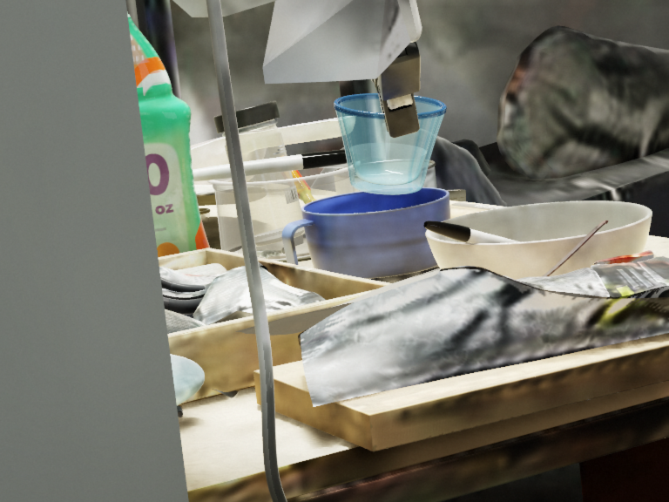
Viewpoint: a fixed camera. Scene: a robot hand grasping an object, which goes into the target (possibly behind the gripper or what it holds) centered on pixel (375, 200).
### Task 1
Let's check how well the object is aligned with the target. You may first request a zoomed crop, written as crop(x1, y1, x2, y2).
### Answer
crop(220, 50, 500, 330)
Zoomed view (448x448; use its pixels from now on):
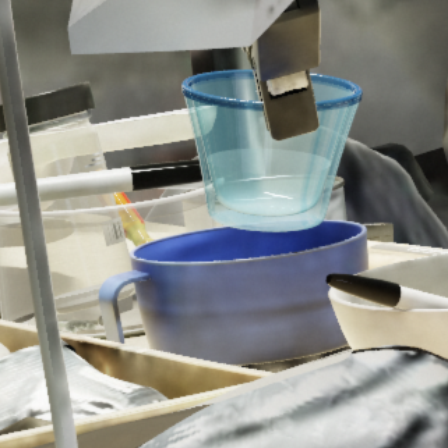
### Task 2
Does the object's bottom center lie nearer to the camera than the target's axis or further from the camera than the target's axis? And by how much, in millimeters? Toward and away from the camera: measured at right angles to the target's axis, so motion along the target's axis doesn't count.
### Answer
Hard to tell from this view: somewhere between 3 mm nearer and 15 mm further. I'd look again from closer, or from another side.
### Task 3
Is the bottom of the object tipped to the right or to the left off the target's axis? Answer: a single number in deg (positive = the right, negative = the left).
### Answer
-8
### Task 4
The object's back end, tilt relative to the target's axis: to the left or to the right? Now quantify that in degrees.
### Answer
8 degrees right
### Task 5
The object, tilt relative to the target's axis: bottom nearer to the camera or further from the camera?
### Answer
Further
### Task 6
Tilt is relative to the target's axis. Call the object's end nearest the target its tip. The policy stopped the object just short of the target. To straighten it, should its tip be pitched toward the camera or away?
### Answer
Its tip should be pitched toward the camera.
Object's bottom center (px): (266, 220)
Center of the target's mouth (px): (247, 240)
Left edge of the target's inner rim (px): (132, 253)
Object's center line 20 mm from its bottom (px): (268, 176)
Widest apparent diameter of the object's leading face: 114 px
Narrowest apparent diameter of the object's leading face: 25 px
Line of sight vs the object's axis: 77 degrees
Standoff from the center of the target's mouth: 7 mm
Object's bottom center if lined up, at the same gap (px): (246, 225)
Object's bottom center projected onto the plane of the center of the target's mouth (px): (267, 234)
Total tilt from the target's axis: 9 degrees
